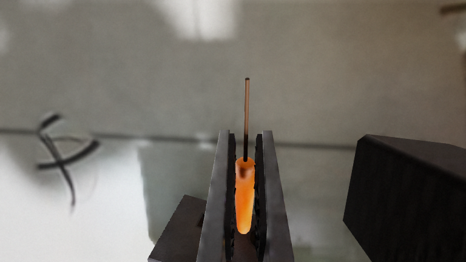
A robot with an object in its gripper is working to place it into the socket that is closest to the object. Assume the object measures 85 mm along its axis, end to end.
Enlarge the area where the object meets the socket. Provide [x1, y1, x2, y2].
[200, 160, 300, 260]
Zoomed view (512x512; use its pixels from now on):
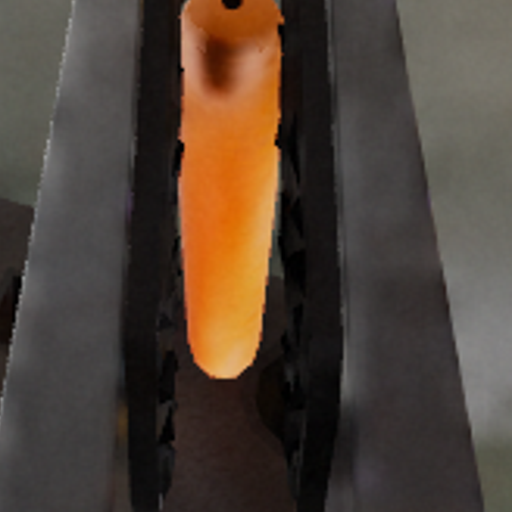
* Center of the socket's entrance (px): [314, 400]
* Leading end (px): [223, 358]
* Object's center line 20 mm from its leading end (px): [226, 220]
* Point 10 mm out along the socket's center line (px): [327, 338]
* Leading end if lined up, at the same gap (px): [317, 385]
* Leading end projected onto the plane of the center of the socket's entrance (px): [221, 373]
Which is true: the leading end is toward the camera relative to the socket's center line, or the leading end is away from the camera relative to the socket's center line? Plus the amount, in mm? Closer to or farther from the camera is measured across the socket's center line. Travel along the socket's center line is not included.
1 mm away
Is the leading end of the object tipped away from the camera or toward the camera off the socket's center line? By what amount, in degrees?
1° toward
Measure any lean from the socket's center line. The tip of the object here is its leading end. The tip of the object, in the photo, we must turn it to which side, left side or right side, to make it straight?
left
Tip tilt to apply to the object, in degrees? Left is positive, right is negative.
+4°
